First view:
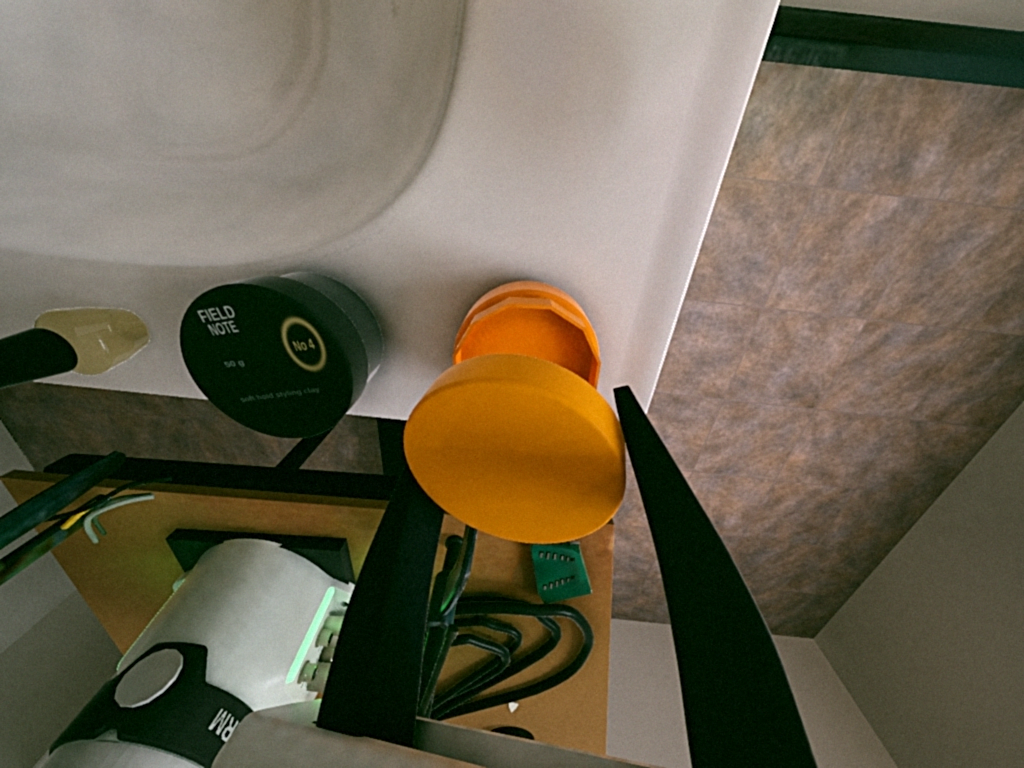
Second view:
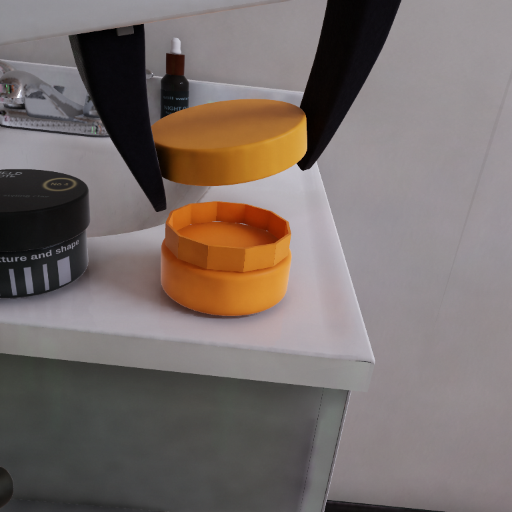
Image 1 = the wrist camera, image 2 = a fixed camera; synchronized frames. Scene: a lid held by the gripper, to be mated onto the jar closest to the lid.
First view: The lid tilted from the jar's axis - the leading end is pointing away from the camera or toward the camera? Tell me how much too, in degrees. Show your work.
Leading end at (518, 441)
10 mm back along its center line: (511, 461)
If it were straight, that would be at (517, 459)
The difference has a component of 2.8 px away from the camera
At about 2.34 px/mm, that's 2.8 / 2.34 = 1.2 mm
Its rear end leans asin(1.2 / 10) = 7° that way, so its leading end points toward the camera
Final answer: Toward, 7°
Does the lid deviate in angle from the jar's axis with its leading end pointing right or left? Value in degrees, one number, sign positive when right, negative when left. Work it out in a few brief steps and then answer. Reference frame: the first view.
Leading end at (518, 441)
10 mm back along its center line: (511, 461)
If it were straight, that would be at (517, 459)
The difference has a component of 5.9 px left
At about 2.96 px/mm, that's 5.9 / 2.96 = 2.0 mm
Its rear end leans asin(2.0 / 10) = 12° that way, so its leading end points right
Final answer: 12
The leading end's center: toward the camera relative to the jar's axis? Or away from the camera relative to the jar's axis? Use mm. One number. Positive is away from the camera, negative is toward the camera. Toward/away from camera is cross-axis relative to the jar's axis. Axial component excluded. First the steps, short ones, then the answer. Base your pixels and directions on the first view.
The first view: leading end at (518, 441), jar at (525, 376)
The second view: leading end at (230, 154), jar at (229, 221)
Let g be the gap along the axis, d the offset away from the first view's camera, and s the offset to the right in the first view
s ≈ -2.2 mm
In the first view it looks 23.6 mm out along the axis: 0.44 g + 0.9 d + 0.01 s = 23.6
In the second view it looks 32.5 mm out along the axis: 0.93 g - 0.37 d + 0.01 s = 32.5
Solving: g = 38.0 mm, d = 7.7 mm
Final answer: 7.7
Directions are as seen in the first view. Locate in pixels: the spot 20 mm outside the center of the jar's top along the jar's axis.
(525, 398)
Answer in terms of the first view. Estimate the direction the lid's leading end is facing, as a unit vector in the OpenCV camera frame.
[0.24, -0.55, 0.80]
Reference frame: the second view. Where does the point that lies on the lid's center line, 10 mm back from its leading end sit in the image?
(227, 133)
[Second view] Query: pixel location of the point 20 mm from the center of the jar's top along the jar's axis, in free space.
(232, 185)
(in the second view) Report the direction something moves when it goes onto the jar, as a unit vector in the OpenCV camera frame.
[-0.10, 0.90, 0.43]
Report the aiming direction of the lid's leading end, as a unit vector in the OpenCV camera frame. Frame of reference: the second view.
[0.10, 0.83, 0.54]
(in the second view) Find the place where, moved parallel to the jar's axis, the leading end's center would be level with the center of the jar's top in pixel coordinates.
(224, 227)
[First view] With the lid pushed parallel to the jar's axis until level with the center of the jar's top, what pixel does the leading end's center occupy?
(520, 391)
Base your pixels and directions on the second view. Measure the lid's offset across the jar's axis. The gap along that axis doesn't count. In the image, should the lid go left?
No
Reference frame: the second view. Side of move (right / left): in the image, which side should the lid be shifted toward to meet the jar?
Right
